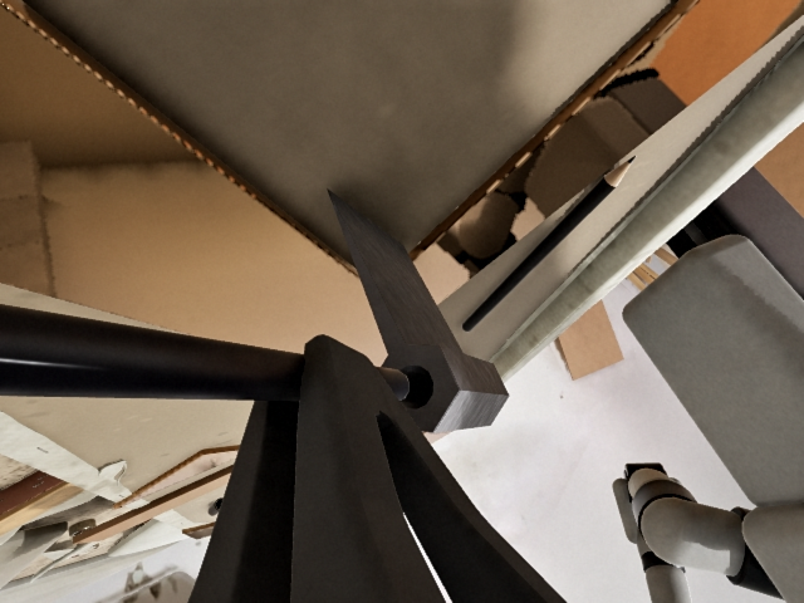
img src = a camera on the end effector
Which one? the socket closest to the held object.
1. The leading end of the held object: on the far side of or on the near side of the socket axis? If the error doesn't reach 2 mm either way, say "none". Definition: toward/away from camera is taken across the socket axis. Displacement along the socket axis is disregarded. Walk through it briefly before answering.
Leading end at (397, 386), socket at (412, 386)
Gap along the axis ≈ 15.6 mm
Pushed straight in, it lands at (423, 388)
Its miss has a component of 10.4 px to the near side
Scale that way ≈ 3.61 px/mm
Offset = 10.4 / 3.61 = 2.9 mm
=> near side
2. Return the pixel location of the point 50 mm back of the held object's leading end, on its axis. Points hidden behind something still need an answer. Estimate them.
(238, 371)
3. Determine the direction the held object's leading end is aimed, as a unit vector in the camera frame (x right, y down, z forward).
[0.41, 0.20, 0.89]
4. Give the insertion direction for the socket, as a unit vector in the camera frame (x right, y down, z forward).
[0.41, 0.20, 0.89]
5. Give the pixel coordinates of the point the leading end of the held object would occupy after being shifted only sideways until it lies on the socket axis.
(385, 384)
